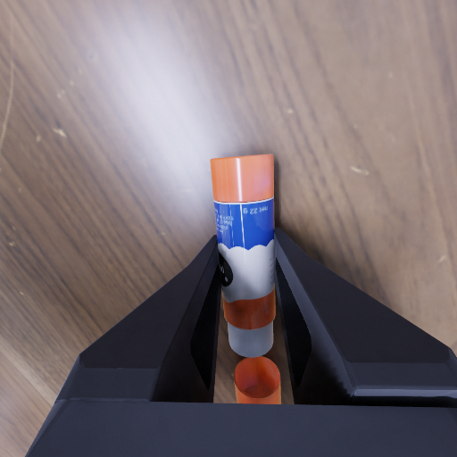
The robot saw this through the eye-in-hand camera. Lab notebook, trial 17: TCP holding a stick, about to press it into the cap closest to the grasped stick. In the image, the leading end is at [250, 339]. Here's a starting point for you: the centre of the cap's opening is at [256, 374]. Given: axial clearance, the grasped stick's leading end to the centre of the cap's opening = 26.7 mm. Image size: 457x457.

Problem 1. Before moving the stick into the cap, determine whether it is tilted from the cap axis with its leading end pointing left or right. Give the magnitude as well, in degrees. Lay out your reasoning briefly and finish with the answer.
Leading end at [250, 339]
50 mm back along its center line: [246, 256]
If it were straight, that would be at [244, 256]
The difference has a component of 2.4 px right
At about 2.07 px/mm, that's 2.4 / 2.07 = 1.2 mm
Its rear end leans asin(1.2 / 50) = 1° that way, so its leading end points left
Answer: Left, 1°
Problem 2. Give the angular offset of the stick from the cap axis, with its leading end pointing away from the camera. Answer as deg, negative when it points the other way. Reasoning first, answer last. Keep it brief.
Leading end at [250, 339]
50 mm back along its center line: [246, 256]
If it were straight, that would be at [244, 256]
The difference has a component of 0.4 px away from the camera
At about 0.89 px/mm, that's 0.4 / 0.89 = 0.4 mm
Its rear end leans asin(0.4 / 50) = 0° that way
Answer: 0
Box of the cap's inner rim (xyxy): [235, 356, 278, 396]
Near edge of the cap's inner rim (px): [258, 396]
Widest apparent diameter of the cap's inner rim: 44 px
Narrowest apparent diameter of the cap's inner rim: 40 px
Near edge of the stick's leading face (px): [252, 357]
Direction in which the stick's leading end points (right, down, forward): [0.07, 0.95, 0.30]
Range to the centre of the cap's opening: 15.9 cm
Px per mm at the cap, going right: 1.7
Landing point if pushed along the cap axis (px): [253, 375]
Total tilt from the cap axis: 1°
